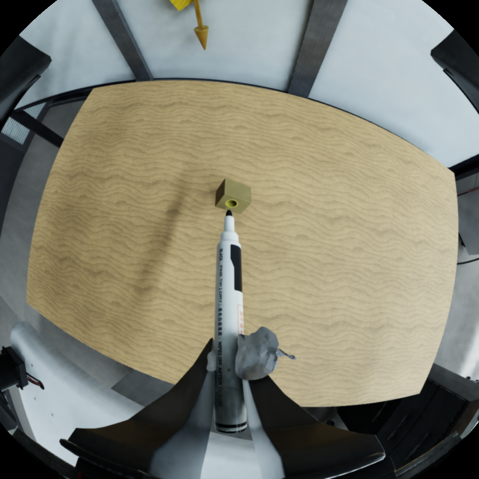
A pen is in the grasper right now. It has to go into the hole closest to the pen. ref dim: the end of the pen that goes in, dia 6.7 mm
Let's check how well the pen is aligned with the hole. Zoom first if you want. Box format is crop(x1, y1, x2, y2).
crop(160, 180, 260, 280)
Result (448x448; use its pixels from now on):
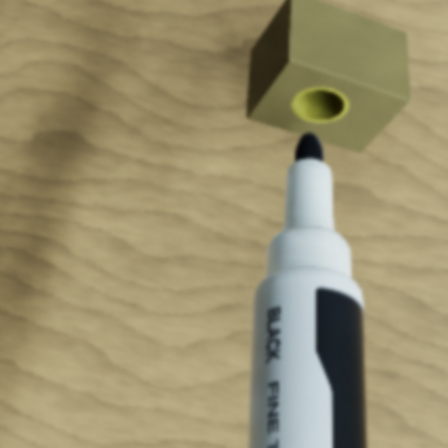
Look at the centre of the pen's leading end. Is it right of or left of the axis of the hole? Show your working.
Leading end at [309, 134], hole at [320, 105]
Gap along the axis ≈ 5.9 mm
Pushed straight in, it lands at [310, 104]
Its miss has a component of 10.2 px left
Scale that way ≈ 6.48 px/mm
Offset = 10.2 / 6.48 = 1.6 mm
Answer: left
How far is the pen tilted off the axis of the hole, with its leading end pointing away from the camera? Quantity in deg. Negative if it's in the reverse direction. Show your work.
If it were straight, the pen would be seen about 53° from end-on
It's seen about 50° from end-on
Its rear end leans 53 - 50 = 3° towards the camera, so its leading end points away from the camera
Answer: 3
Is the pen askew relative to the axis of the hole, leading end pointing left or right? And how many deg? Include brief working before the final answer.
Leading end at [309, 134]
30 mm back along its center line: [308, 309]
If it were straight, that would be at [306, 314]
The difference has a component of 1.7 px right
At about 7.49 px/mm, that's 1.7 / 7.49 = 0.2 mm
Its rear end leans asin(0.2 / 30) = 0° that way
Answer: 0°
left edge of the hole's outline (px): [295, 105]
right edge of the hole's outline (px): [344, 105]
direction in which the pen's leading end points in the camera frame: [-0.02, -0.85, 0.53]
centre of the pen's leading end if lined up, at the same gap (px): [319, 135]
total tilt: 3°
